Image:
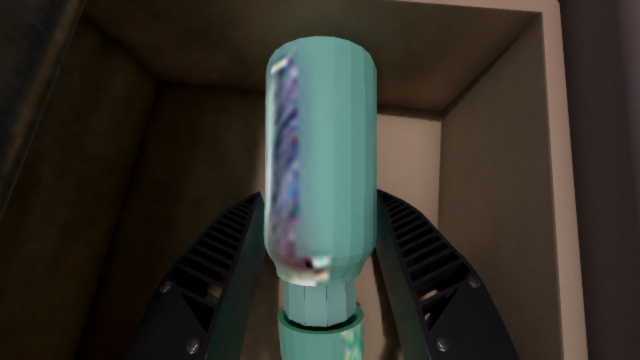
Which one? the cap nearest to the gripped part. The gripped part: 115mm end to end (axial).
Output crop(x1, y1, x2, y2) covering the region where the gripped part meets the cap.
crop(110, 0, 460, 350)
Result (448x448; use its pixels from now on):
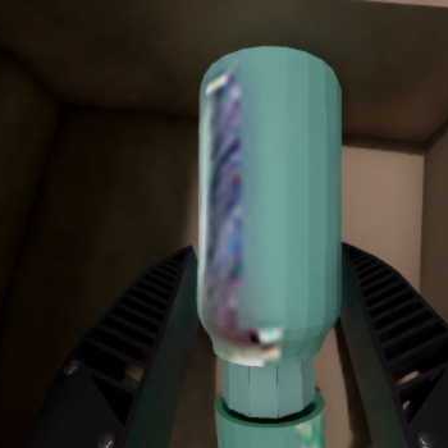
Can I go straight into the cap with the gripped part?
Not yet. Swing the gripped part's back end 7° away from the viewer, pivoting on its leading end. Then guide it straight in.
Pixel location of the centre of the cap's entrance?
x=269, y=398
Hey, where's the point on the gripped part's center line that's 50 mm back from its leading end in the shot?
x=265, y=255
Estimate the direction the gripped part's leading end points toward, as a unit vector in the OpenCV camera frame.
[0.02, 1.00, -0.05]
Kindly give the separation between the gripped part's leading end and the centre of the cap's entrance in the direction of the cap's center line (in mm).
3.1 mm
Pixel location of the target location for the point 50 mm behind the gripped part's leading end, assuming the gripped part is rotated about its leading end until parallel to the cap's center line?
x=267, y=255
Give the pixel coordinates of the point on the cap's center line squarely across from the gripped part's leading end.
x=269, y=389
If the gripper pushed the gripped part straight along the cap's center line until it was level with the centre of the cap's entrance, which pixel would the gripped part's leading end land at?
x=268, y=398
